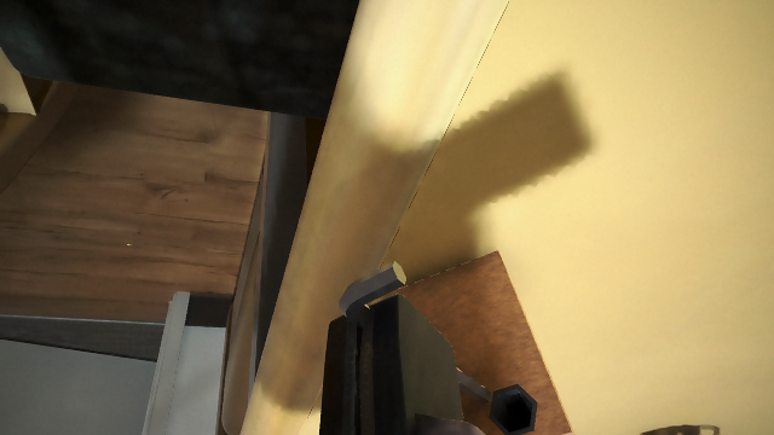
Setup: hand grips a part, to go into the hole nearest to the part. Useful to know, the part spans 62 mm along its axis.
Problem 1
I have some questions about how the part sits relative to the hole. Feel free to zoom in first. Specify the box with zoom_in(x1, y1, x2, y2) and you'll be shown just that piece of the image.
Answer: zoom_in(430, 305, 560, 435)
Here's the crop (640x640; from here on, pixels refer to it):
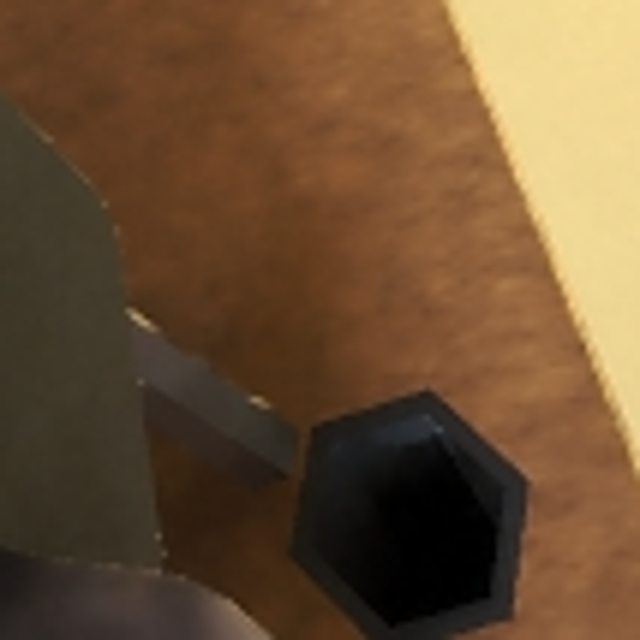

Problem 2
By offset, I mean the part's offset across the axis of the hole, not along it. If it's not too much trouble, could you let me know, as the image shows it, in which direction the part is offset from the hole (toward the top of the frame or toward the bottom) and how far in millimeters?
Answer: Toward the top of the frame, 4 mm

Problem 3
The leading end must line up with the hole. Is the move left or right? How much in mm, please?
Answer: right, 7 mm

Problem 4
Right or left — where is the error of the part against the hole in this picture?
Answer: Left

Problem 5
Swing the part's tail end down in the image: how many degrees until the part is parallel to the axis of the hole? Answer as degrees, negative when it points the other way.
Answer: -2

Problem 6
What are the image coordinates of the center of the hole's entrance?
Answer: (407, 518)

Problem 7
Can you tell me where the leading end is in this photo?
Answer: (261, 447)

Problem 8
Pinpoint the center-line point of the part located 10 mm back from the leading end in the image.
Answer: (178, 392)

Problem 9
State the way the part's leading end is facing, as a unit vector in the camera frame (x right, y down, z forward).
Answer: [0.54, 0.52, 0.66]

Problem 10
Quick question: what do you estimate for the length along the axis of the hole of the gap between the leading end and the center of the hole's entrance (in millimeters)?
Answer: 2 mm

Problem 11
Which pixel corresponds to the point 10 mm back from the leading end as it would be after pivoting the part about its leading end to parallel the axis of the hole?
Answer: (208, 379)

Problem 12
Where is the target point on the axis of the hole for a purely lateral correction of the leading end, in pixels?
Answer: (401, 508)
